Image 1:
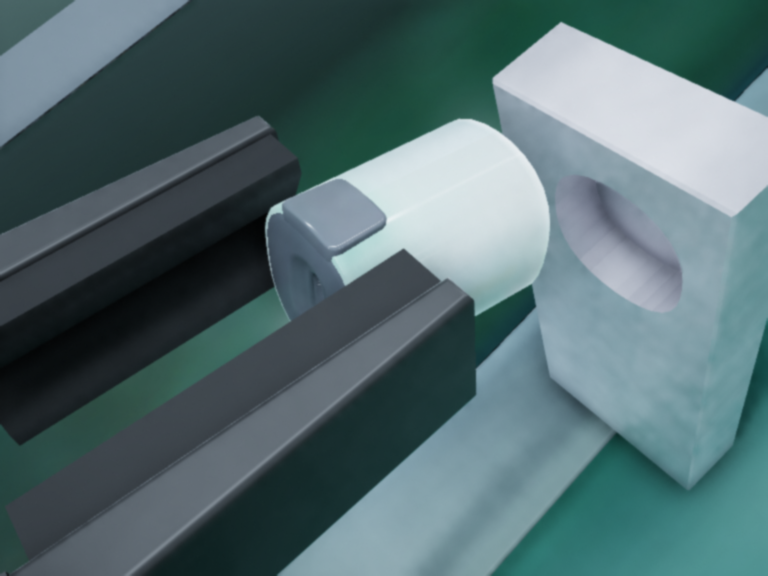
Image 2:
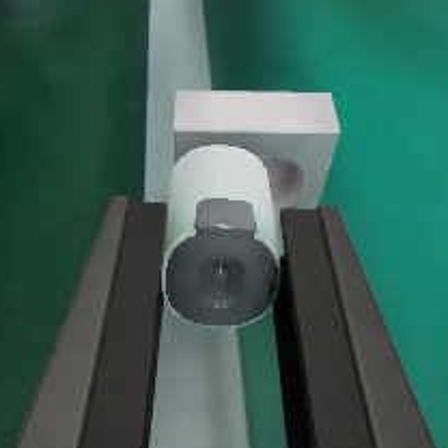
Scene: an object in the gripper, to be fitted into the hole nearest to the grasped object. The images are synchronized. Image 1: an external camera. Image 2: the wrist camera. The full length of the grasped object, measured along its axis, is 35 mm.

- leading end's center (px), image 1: [487, 206]
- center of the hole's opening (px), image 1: [615, 245]
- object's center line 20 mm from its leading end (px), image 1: [392, 256]
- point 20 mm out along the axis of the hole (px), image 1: [534, 319]
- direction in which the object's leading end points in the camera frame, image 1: [0.79, -0.43, 0.43]
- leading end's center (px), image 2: [218, 192]
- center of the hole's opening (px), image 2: [258, 187]
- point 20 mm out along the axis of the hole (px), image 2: [262, 240]
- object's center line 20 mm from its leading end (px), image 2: [219, 238]
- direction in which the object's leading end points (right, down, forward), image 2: [0.03, -0.48, 0.88]
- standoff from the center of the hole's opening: 15 mm
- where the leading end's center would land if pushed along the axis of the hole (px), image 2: [217, 153]
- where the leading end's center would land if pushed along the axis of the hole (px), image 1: [551, 151]
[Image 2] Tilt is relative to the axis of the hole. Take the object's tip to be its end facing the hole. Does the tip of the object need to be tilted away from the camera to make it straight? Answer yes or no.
no
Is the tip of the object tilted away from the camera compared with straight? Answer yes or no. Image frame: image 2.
yes
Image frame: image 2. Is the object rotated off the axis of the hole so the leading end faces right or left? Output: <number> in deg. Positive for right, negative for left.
-1
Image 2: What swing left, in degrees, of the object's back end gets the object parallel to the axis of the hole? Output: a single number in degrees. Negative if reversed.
1
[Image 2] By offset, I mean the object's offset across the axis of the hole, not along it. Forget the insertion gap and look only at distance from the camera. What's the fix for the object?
Move it away from the camera.
